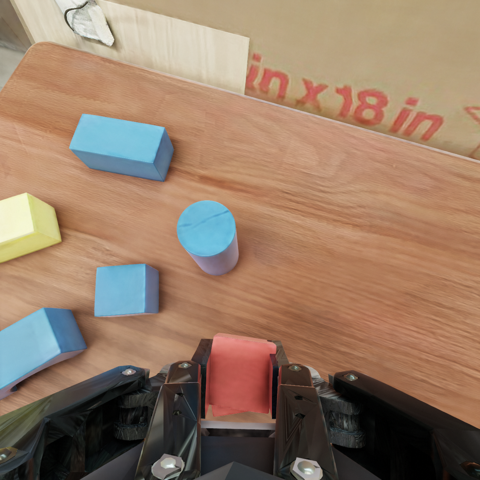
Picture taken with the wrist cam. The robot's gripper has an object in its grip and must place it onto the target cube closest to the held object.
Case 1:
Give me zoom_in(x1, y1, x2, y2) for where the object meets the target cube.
zoom_in(150, 270, 330, 450)
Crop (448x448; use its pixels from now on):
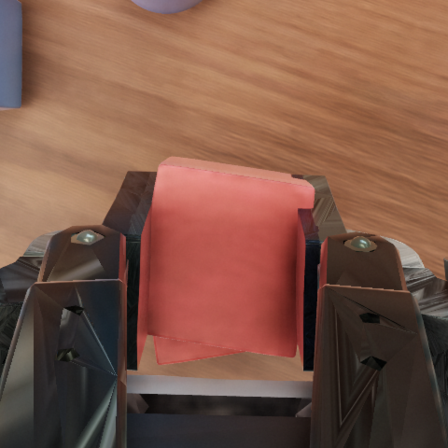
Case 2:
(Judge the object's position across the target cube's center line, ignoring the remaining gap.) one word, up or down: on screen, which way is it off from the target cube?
up
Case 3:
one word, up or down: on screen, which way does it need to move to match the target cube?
down
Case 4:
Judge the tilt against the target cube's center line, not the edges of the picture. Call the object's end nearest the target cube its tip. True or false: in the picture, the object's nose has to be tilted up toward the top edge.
False
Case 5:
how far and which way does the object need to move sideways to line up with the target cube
2.6 mm left
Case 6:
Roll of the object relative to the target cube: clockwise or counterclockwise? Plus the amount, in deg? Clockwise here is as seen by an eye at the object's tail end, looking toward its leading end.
clockwise, 18 degrees
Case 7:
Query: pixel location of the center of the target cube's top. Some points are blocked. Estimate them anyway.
[213, 280]
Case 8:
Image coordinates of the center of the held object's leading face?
[225, 233]
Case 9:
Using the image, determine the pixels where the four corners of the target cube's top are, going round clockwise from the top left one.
[138, 218], [268, 196], [292, 345], [156, 368]
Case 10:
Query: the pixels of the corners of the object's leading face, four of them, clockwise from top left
[170, 154], [300, 175], [283, 315], [148, 293]
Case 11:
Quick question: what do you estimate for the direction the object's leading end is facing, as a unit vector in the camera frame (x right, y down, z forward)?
[0.01, 0.24, 0.97]
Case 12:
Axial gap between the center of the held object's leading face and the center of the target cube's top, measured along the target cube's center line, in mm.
Unclear when looking along the axis: roughly 0 to 17 mm. A side view would settle it.
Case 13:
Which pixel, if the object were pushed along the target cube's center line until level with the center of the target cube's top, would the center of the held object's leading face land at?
[225, 232]
